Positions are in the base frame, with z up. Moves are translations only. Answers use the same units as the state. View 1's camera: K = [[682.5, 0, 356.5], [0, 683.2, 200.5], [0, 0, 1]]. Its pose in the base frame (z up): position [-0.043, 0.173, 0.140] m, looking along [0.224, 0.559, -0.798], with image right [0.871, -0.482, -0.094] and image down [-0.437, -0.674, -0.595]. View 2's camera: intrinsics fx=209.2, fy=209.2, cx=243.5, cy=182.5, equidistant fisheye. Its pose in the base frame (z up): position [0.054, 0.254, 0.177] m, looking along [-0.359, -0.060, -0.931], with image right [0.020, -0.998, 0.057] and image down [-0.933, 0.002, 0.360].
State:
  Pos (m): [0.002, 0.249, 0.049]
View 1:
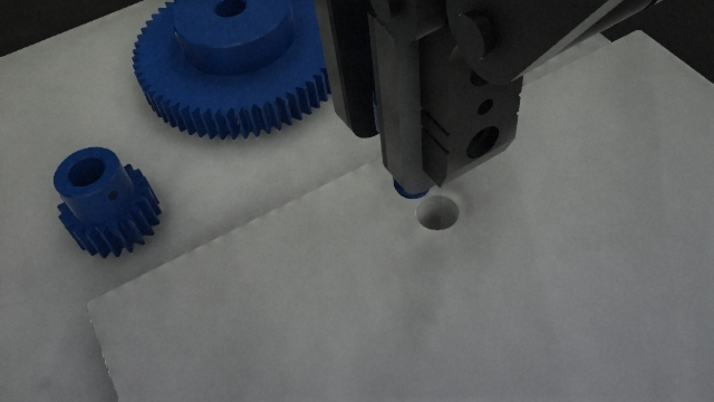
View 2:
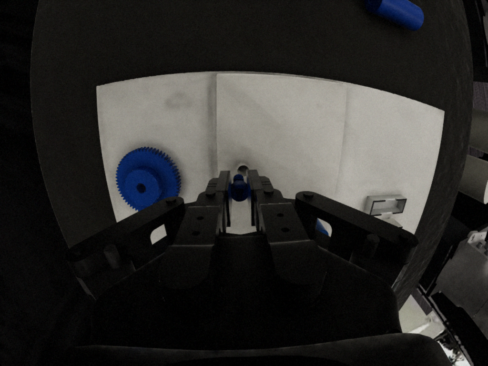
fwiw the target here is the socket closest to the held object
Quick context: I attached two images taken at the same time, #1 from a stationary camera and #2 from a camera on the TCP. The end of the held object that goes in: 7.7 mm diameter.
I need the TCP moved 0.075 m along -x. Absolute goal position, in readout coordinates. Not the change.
[-0.073, 0.249, 0.049]
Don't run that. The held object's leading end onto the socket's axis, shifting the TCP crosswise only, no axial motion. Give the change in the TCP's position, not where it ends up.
[0.004, -0.004, 0.000]
